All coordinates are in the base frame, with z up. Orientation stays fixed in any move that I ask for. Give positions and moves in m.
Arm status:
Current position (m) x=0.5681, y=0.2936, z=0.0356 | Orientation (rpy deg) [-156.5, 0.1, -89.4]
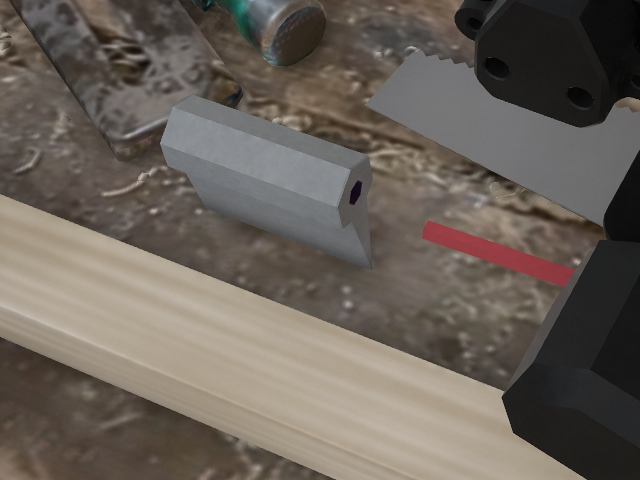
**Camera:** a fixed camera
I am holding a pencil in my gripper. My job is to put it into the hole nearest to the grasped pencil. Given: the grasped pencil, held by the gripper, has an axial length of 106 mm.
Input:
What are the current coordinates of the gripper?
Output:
x=0.5681, y=0.2936, z=0.0356
